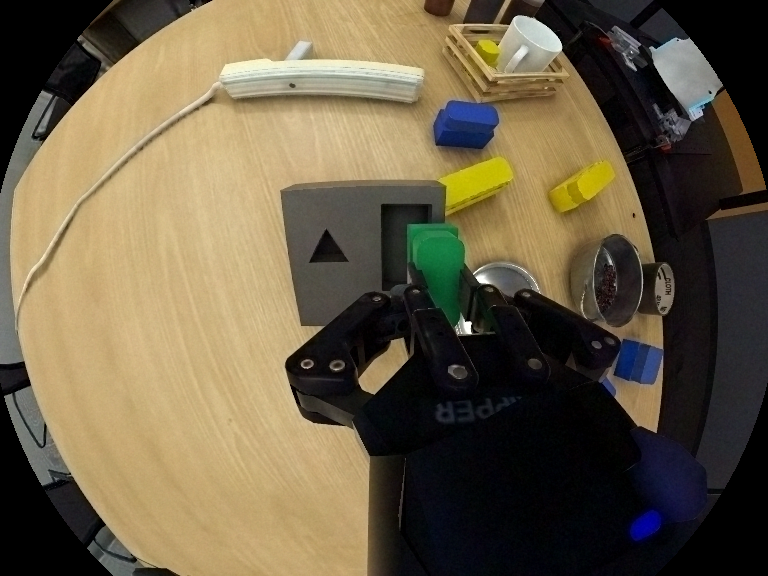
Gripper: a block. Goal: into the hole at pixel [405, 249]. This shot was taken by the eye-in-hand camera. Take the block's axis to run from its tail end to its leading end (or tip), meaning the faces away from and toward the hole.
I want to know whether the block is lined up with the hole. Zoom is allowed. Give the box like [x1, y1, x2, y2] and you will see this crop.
[340, 170, 520, 350]
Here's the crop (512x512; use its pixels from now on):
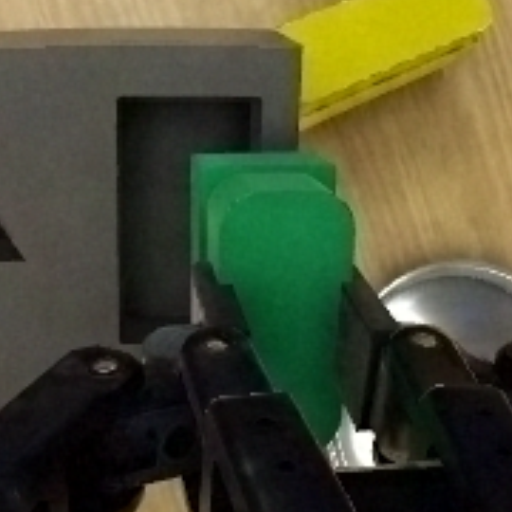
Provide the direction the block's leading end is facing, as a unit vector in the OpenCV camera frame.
[-0.01, -0.38, 0.93]
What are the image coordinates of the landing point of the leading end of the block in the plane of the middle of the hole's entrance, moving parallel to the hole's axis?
(250, 267)
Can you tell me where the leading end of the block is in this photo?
(253, 275)
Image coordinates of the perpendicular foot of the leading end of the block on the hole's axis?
(189, 234)
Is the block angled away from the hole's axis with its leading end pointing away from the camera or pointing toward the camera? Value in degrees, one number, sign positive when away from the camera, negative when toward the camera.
5
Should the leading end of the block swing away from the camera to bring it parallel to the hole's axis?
no
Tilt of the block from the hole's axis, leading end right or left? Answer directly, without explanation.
left
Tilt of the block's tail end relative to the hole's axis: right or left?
right
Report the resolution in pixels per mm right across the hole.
4.0
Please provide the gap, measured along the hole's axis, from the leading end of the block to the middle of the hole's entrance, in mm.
6
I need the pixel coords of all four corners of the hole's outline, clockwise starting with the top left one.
(115, 95), (263, 97), (248, 342), (118, 344)
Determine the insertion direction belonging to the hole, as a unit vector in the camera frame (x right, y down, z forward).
[-0.01, -0.47, 0.88]
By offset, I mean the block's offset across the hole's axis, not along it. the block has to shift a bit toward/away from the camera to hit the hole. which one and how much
toward, 16 mm
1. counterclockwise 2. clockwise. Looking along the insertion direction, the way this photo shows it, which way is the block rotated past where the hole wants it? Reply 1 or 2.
1
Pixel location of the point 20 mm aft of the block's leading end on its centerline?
(268, 302)
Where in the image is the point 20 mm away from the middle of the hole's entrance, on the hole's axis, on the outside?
(194, 256)
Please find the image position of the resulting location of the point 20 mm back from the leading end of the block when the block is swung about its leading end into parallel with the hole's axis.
(267, 310)
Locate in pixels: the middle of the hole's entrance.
(187, 226)
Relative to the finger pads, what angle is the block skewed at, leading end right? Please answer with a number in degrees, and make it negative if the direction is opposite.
0
